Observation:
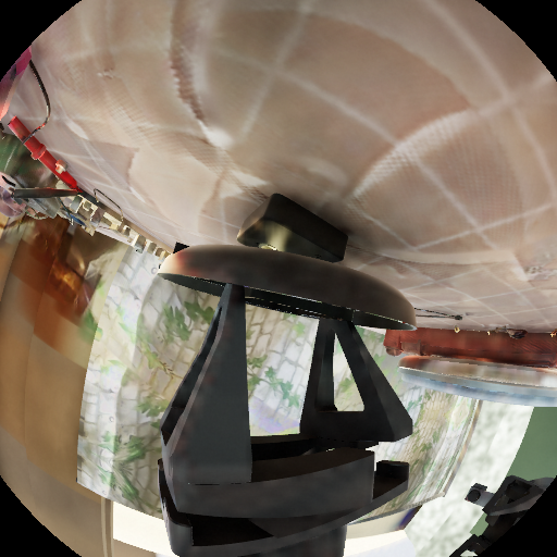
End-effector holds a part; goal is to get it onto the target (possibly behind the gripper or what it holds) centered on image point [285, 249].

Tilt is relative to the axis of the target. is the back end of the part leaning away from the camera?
yes
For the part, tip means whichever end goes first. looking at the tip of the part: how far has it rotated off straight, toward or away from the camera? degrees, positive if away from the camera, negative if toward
-4°
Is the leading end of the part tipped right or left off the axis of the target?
Left
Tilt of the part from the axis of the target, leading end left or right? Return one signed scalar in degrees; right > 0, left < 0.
-6
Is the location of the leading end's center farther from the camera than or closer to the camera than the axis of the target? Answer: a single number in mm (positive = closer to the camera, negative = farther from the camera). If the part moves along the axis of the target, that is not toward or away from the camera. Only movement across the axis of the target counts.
-1.9
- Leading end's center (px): [286, 281]
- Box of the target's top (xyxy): [233, 215, 347, 271]
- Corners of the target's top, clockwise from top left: [233, 241], [265, 215], [347, 261], [297, 271]
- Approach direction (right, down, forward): [0.30, -0.92, 0.24]
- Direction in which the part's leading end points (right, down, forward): [0.21, -0.96, 0.17]
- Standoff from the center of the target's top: 15.8 mm
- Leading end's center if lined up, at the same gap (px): [276, 277]
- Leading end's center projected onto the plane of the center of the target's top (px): [295, 254]
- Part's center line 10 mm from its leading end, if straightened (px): [280, 300]
